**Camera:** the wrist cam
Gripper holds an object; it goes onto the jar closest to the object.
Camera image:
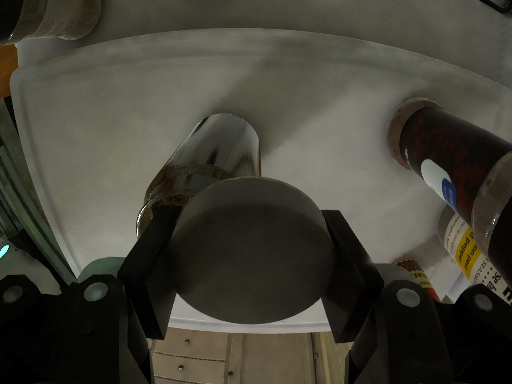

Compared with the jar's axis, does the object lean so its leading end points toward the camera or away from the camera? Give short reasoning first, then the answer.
If it were straight, the object would be seen about 42° from end-on
It's seen about 40° from end-on
Its rear end leans 42 - 40 = 2° toward the camera, so its leading end points away from the camera
=> Away
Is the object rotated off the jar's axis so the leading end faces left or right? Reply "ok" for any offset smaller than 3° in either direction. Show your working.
Leading end at [250, 245]
10 mm back along its center line: [251, 269]
If it were straight, that would be at [250, 270]
The difference has a component of 0.7 px right
At about 3.76 px/mm, that's 0.7 / 3.76 = 0.2 mm
Its rear end leans asin(0.2 / 10) = 1° that way, so its leading end points left
=> ok
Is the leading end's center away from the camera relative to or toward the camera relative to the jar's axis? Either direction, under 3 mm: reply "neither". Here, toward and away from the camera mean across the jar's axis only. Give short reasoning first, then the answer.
Leading end at [250, 245], jar at [193, 243]
Gap along the axis ≈ 2.5 mm
Pushed straight on, it lands at [251, 240]
Its miss has a component of 13.6 px toward the camera
Scale that way ≈ 2.42 px/mm
Offset = 13.6 / 2.42 = 5.6 mm
=> Toward
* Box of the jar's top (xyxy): [135, 189, 255, 283]
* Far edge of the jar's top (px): [191, 282]
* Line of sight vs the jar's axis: 44°
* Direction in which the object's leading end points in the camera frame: [-0.02, -0.47, 0.88]
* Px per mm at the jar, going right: 3.2
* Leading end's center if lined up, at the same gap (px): [192, 249]
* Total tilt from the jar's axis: 2°
